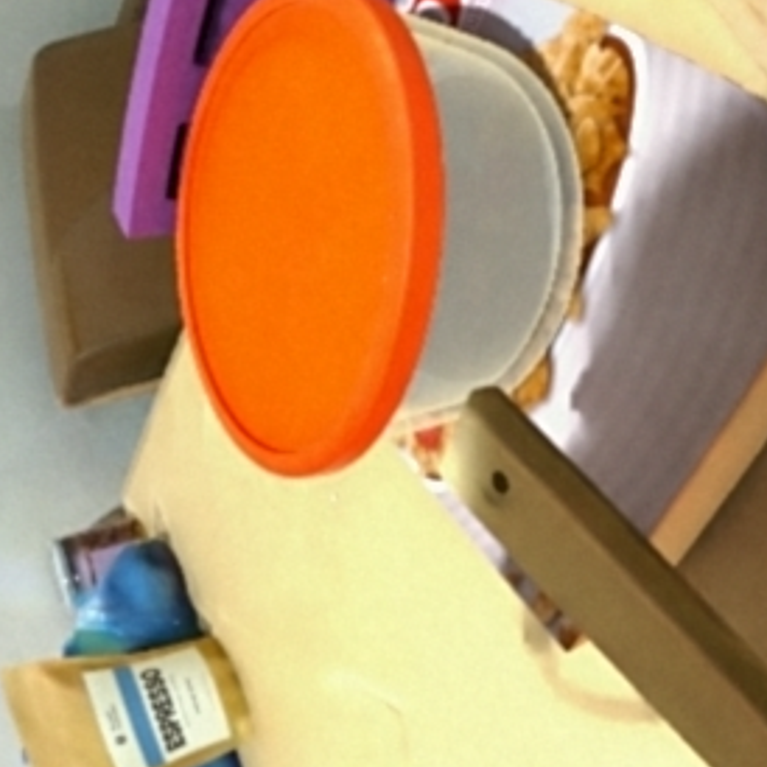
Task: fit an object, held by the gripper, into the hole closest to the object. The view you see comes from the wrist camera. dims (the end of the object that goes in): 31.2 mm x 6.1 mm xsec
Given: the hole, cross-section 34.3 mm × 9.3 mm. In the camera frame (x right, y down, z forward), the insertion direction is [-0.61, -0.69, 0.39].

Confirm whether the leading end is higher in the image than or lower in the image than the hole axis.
higher

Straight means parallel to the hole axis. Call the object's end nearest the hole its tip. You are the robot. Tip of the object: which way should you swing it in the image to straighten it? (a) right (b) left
a

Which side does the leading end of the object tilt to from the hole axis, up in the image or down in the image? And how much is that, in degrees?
1° up

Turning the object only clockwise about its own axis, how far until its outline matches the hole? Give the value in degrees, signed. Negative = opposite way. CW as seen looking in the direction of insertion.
3

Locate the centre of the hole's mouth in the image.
[181, 162]

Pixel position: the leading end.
[462, 429]

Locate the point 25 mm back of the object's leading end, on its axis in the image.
[529, 503]

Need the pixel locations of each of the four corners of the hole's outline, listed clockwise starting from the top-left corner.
[178, 122], [199, 122], [184, 199], [164, 200]

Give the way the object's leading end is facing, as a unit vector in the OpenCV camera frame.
[-0.63, -0.69, 0.36]

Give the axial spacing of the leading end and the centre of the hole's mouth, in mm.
187

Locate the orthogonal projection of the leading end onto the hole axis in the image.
[418, 485]

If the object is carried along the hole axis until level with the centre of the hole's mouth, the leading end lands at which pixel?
[204, 123]
